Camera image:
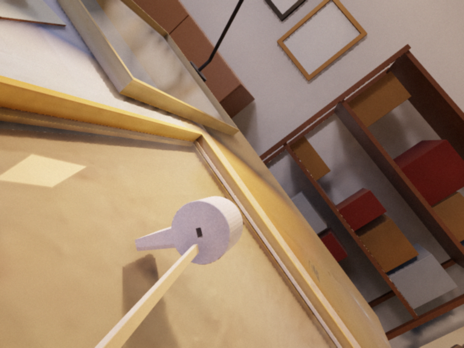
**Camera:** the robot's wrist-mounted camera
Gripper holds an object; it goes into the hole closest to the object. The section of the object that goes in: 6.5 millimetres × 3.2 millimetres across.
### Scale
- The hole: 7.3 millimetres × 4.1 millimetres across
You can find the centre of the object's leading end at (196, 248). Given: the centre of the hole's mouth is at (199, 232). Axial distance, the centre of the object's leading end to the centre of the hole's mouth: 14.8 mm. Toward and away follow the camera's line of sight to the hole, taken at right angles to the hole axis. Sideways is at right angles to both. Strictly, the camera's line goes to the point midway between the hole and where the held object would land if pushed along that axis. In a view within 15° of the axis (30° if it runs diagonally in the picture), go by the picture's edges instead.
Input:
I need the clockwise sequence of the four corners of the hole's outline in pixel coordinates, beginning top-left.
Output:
(195, 228), (200, 227), (202, 237), (197, 238)

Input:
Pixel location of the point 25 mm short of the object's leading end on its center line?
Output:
(184, 261)

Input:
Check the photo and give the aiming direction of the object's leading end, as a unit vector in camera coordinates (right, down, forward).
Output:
[0.14, -0.05, 0.99]

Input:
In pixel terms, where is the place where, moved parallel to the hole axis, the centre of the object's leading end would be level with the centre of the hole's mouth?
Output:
(204, 243)

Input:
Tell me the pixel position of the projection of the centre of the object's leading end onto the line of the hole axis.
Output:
(190, 237)

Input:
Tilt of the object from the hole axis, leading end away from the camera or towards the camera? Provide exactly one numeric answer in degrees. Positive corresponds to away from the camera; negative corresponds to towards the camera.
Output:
7

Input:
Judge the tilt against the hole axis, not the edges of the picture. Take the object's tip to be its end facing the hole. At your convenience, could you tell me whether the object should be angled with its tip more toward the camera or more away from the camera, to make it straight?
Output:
Toward

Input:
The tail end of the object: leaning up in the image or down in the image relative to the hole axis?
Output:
down

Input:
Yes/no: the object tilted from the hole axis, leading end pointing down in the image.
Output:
no

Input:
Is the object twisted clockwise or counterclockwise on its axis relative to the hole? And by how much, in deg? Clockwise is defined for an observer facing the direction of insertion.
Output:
Unclear from this view: somewhere between 10° clockwise and 20° counterclockwise. I'd look again from closer, or from another side.

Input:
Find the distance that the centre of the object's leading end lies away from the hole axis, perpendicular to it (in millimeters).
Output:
8.3
